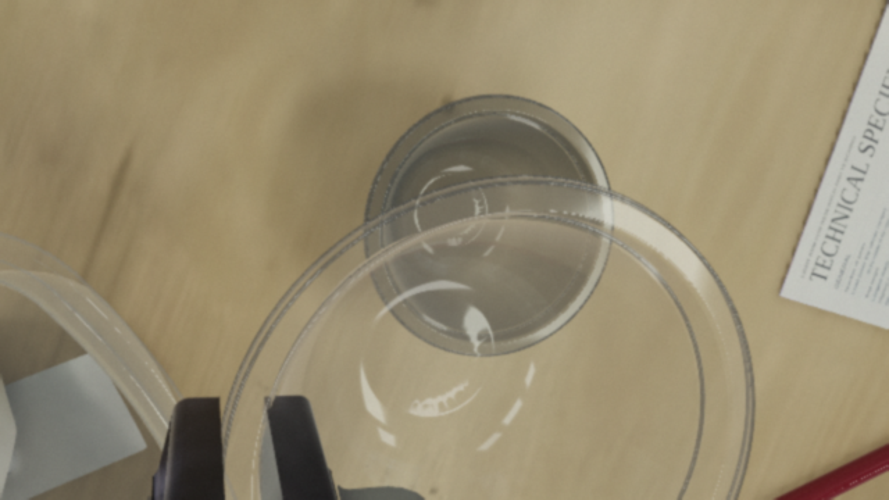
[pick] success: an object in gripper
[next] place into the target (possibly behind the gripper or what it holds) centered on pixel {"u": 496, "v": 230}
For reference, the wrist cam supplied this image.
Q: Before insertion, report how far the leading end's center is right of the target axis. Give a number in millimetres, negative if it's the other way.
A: -46.8
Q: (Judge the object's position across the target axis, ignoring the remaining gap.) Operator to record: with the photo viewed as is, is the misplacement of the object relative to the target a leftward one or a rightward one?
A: Leftward
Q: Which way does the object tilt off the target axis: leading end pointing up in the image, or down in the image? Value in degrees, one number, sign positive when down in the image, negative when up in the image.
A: -1
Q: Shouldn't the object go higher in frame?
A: Yes
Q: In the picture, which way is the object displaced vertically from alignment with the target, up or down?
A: Down
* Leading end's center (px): (432, 356)
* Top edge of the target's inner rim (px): (498, 110)
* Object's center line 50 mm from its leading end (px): (508, 453)
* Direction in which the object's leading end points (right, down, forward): [-0.28, -0.20, 0.94]
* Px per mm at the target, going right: 2.6
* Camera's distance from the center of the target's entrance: 25.7 cm
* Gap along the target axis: 81.4 mm
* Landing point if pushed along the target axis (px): (371, 281)
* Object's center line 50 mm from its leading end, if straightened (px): (509, 448)
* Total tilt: 1 deg
